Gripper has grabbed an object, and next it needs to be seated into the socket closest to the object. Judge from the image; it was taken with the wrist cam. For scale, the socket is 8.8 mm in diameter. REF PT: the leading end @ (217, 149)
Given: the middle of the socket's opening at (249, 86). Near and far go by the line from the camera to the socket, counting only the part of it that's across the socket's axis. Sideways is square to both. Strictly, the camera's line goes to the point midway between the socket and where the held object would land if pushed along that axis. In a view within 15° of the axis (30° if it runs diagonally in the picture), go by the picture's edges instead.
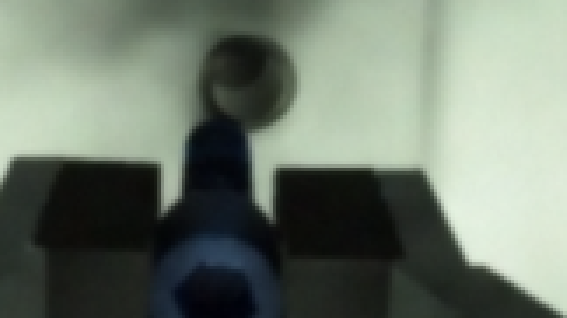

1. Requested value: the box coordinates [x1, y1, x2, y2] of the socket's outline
[214, 52, 283, 121]
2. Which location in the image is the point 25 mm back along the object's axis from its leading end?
(213, 278)
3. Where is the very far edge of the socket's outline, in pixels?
(261, 118)
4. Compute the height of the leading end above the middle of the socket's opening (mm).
2.2 mm
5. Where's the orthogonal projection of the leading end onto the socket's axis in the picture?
(252, 94)
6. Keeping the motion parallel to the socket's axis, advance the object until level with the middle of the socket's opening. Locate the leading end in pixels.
(215, 140)
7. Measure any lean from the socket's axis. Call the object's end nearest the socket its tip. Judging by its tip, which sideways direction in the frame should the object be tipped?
Left
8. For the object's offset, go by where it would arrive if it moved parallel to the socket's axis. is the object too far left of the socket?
yes
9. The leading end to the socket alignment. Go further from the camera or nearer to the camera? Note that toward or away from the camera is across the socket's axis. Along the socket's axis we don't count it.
Nearer
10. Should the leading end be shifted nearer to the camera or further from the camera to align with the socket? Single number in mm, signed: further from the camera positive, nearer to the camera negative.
-4.7
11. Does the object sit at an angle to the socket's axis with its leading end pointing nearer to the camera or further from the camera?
Further
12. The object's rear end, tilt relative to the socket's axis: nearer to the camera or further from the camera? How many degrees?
Nearer, 3°
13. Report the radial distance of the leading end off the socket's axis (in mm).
8.0 mm
